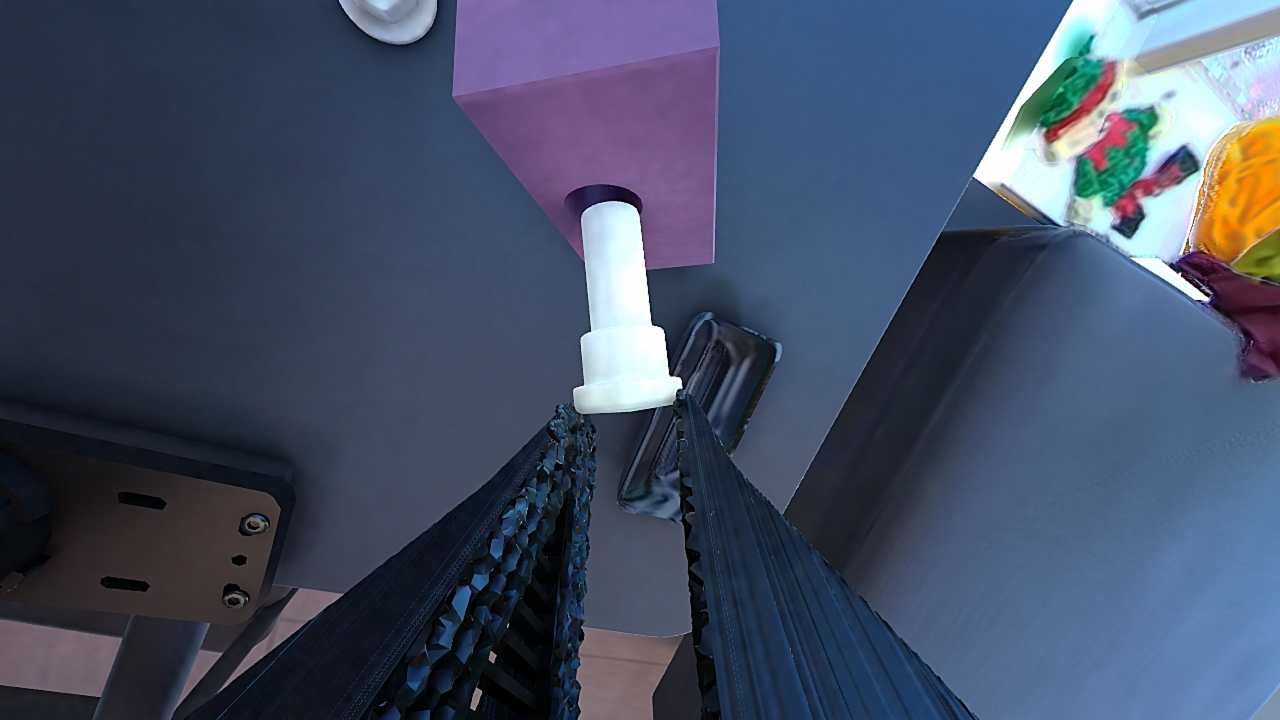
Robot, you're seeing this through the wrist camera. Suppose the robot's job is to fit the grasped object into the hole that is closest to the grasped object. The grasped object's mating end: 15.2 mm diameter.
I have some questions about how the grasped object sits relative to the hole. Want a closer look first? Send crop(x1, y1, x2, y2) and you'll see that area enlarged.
crop(430, 100, 780, 450)
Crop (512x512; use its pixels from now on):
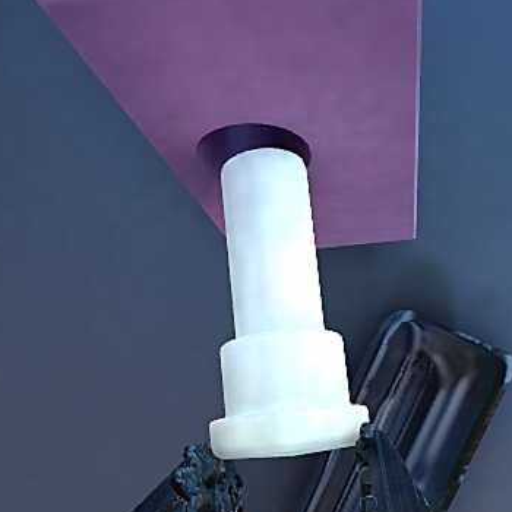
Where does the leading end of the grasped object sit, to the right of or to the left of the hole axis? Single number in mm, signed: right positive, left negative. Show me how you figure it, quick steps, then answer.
Leading end at (263, 167), hole at (253, 157)
Gap along the axis ≈ 3.2 mm
Pushed straight in, it lands at (262, 151)
Its miss has a component of 9.3 px right
Scale that way ≈ 5.53 px/mm
Offset = 9.3 / 5.53 = 1.7 mm
Final answer: 1.7
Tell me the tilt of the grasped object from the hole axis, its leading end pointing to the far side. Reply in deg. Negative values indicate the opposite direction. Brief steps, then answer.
If it were straight, the grasped object would be seen about 61° from end-on
It's seen about 62° from end-on
Its back end leans 62 - 61 = 1° to the far side, so its leading end points to the near side
Final answer: -1
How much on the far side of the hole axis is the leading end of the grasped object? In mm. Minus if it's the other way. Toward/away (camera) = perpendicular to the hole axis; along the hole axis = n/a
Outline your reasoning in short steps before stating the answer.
Leading end at (263, 167), hole at (253, 157)
Gap along the axis ≈ 3.2 mm
Pushed straight in, it lands at (262, 151)
Its miss has a component of 6.5 px to the near side
Scale that way ≈ 3.02 px/mm
Offset = 6.5 / 3.02 = 2.2 mm
Final answer: -2.2
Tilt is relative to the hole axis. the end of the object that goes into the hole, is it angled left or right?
left
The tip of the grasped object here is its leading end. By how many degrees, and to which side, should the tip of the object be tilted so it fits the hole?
5° to the right
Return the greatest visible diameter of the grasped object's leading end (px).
85
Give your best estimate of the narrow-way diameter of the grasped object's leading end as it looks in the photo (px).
42
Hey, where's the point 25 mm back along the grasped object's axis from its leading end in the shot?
(277, 303)
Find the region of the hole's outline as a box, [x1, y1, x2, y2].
[195, 123, 310, 185]
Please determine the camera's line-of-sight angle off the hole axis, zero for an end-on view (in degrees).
60
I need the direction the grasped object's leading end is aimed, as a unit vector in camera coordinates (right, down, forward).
[-0.11, -0.99, 0.12]
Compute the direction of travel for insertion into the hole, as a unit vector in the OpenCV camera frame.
[-0.03, -0.99, 0.15]
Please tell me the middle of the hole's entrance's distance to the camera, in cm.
11.2 cm
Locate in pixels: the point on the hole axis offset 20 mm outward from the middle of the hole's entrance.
(255, 262)
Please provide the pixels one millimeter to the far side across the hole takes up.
3.0
